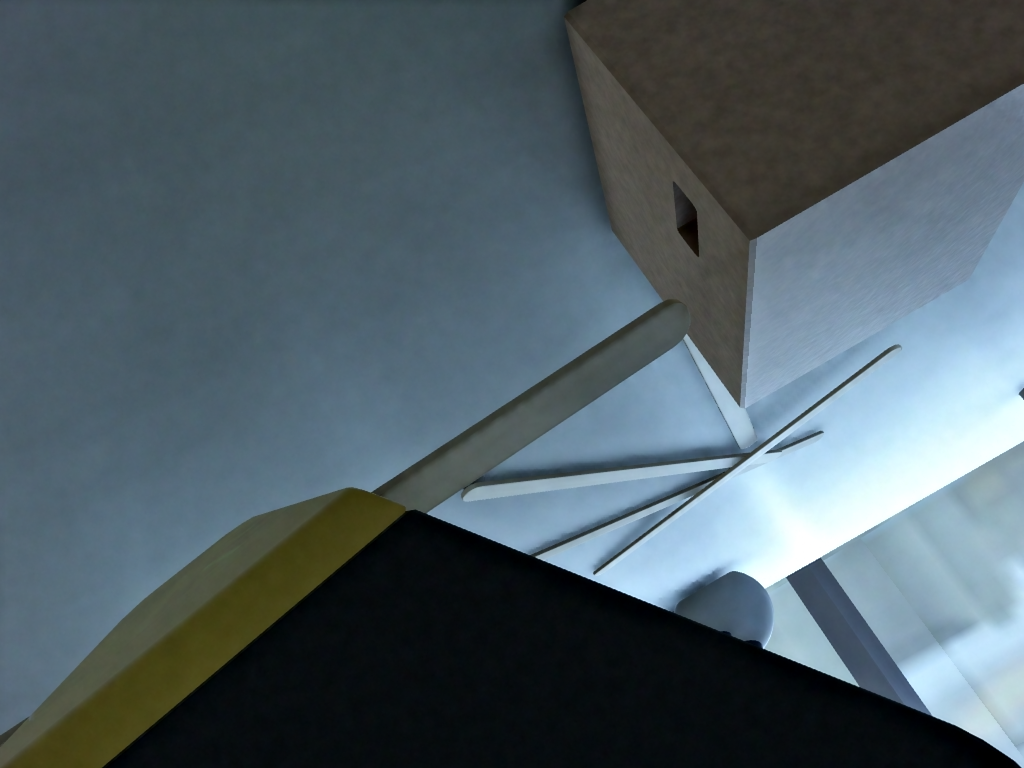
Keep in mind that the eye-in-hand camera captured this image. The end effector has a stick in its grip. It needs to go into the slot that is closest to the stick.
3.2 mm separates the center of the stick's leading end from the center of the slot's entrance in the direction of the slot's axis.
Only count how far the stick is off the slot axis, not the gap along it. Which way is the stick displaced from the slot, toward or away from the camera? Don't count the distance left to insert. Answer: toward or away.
away

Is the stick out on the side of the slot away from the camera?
Yes

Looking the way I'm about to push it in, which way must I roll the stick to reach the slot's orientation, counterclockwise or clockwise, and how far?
Clockwise, 21°.

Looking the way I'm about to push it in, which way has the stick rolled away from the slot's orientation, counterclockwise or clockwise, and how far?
Counterclockwise, 21°.

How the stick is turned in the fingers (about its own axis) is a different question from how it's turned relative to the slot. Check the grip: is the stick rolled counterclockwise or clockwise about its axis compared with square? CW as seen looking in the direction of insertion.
counterclockwise

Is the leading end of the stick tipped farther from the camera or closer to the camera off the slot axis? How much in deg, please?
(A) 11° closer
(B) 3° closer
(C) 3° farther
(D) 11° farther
D

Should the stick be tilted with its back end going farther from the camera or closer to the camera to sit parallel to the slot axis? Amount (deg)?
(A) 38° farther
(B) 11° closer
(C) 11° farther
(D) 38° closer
C

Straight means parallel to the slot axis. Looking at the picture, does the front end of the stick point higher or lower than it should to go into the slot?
higher

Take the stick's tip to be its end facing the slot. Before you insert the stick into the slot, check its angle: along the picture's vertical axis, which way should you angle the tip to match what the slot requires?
Down
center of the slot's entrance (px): [686, 220]
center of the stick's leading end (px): [687, 311]
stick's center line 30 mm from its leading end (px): [476, 451]
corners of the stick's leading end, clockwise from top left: [680, 291], [687, 296], [694, 331], [687, 326]
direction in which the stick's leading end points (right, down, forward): [0.82, -0.54, 0.18]
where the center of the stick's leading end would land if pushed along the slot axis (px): [711, 298]
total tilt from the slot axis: 12°
